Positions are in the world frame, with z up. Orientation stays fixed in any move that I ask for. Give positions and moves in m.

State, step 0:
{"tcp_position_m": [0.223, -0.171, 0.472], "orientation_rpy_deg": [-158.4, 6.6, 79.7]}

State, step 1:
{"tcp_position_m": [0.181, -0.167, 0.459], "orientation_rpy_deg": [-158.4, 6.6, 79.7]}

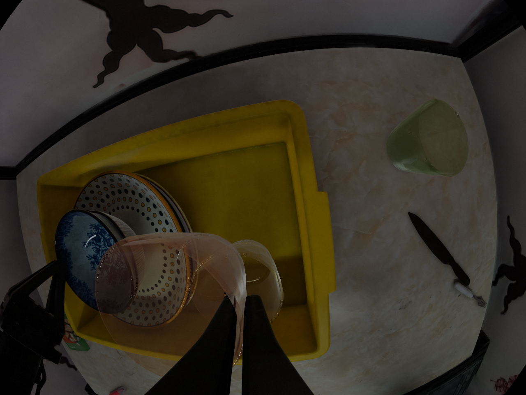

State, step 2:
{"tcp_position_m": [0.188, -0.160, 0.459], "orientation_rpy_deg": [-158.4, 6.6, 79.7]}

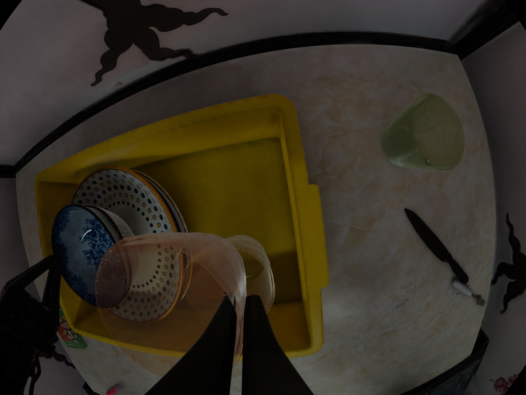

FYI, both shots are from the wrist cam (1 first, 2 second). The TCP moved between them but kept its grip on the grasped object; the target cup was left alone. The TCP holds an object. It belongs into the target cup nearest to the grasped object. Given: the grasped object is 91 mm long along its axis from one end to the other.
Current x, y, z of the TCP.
[0.188, -0.160, 0.459]

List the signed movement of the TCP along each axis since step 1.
[0.007, 0.007, 0.000]
